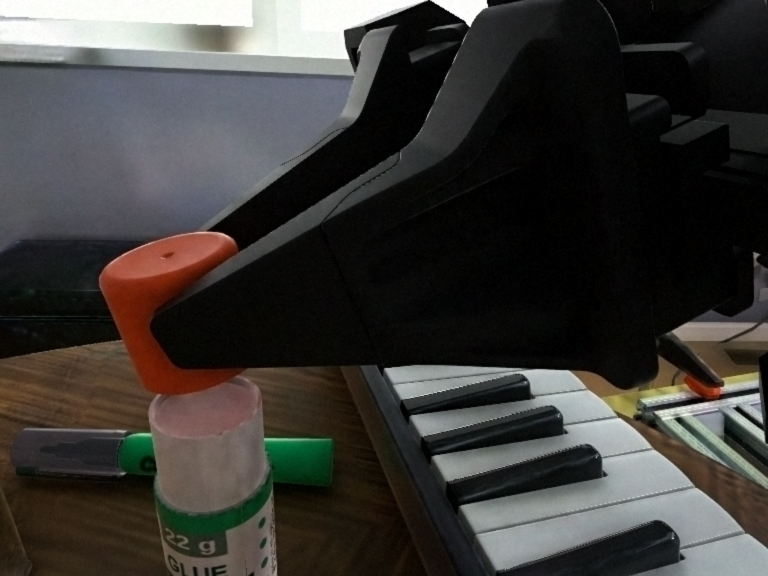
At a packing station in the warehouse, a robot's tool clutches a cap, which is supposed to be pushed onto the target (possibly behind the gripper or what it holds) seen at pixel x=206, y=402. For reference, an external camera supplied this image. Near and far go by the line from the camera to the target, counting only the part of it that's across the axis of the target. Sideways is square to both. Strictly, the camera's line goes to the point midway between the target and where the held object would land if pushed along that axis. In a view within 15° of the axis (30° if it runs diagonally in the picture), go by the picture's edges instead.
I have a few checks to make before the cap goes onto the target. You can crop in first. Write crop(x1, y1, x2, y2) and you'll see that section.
crop(80, 250, 340, 510)
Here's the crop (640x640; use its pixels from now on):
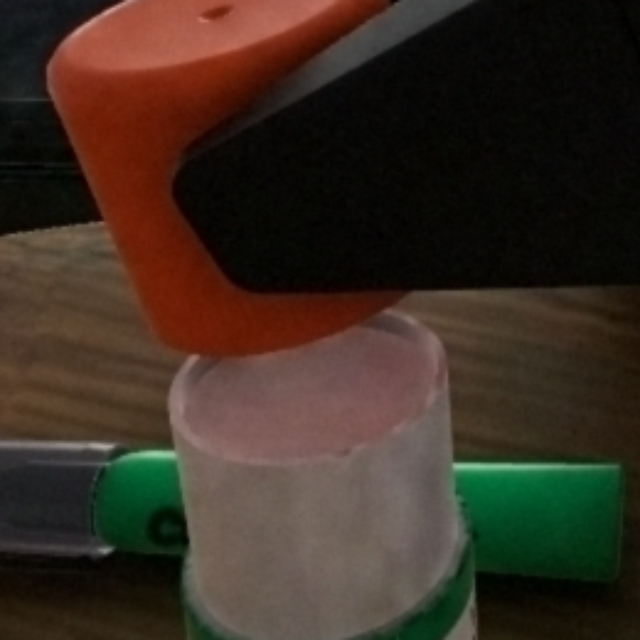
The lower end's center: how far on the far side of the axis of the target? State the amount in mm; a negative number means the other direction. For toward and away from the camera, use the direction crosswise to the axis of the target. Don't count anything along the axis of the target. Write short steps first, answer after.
Lower end at x=307, y=262, target at x=311, y=376
Gap along the axis ≈ 10.3 mm
Pushed straight on, it lands at x=317, y=362
Its miss has a component of 12.8 px farther from the camera
Scale that way ≈ 6.75 px/mm
Offset = 12.8 / 6.75 = 1.9 mm
Final answer: 1.9
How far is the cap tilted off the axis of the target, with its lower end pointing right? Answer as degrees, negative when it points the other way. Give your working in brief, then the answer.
Lower end at x=307, y=262
20 mm back along its center line: x=229, y=49
If it were straight, that would be at x=284, y=44
The difference has a component of 55.5 px left
At about 13.67 px/mm, that's 55.5 / 13.67 = 4.1 mm
Its back end leans asin(4.1 / 20) = 12° that way, so its lower end points right
Final answer: 12
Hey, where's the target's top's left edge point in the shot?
x=166, y=400
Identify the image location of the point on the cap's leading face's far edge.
x=301, y=196
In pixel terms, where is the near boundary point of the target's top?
x=320, y=462
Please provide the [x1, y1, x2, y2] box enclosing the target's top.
[167, 302, 447, 466]
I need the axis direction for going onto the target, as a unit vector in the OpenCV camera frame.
[-0.05, 0.91, 0.41]
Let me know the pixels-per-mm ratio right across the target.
12.3
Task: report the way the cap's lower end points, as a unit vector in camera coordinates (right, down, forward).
[0.15, 0.89, 0.44]
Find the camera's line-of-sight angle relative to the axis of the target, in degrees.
54
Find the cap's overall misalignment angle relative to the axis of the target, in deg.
12
